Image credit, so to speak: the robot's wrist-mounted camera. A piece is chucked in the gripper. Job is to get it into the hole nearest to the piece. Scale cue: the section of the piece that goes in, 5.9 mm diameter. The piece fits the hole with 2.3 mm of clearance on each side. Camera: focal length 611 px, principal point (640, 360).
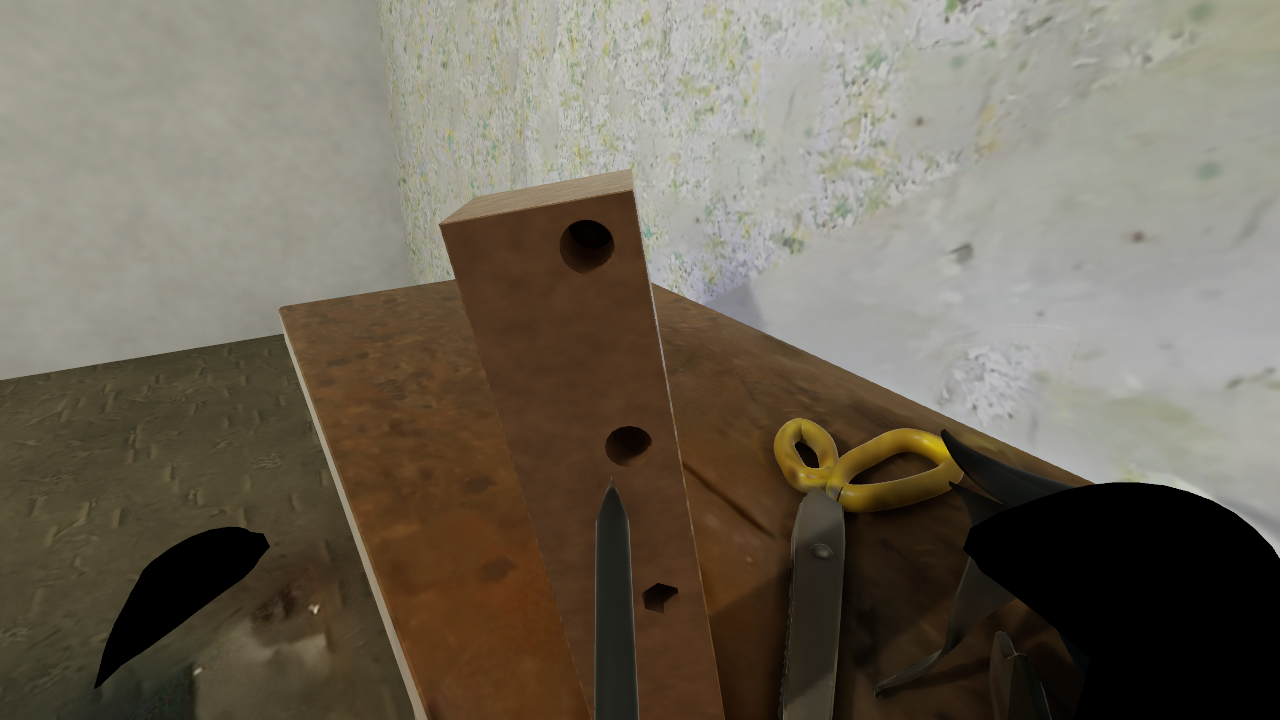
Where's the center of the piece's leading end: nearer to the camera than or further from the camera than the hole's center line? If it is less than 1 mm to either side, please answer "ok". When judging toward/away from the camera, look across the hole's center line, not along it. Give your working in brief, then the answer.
Leading end at (611, 476), hole at (629, 447)
Gap along the axis ≈ 12.9 mm
Pushed straight in, it lands at (612, 441)
Its miss has a component of 5.6 px nearer to the camera
Scale that way ≈ 3.93 px/mm
Offset = 5.6 / 3.93 = 1.4 mm
Final answer: Nearer

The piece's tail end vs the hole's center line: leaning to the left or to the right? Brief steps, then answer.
Leading end at (611, 476)
30 mm back along its center line: (615, 610)
If it were straight, that would be at (607, 590)
The difference has a component of 8.0 px to the right
At about 6.47 px/mm, that's 8.0 / 6.47 = 1.2 mm
Its tail end leans asin(1.2 / 30) = 2° that way, so its leading end points to the left
Final answer: Right

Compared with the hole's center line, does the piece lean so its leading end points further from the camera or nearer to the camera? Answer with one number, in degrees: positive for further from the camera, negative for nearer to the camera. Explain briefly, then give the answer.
Leading end at (611, 476)
30 mm back along its center line: (615, 610)
If it were straight, that would be at (607, 590)
The difference has a component of 21.6 px further from the camera
At about 4.85 px/mm, that's 21.6 / 4.85 = 4.5 mm
Its tail end leans asin(4.5 / 30) = 9° that way, so its leading end points nearer to the camera
Final answer: -9
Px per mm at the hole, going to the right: 4.6
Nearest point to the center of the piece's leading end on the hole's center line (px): (629, 482)
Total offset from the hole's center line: 3.9 mm
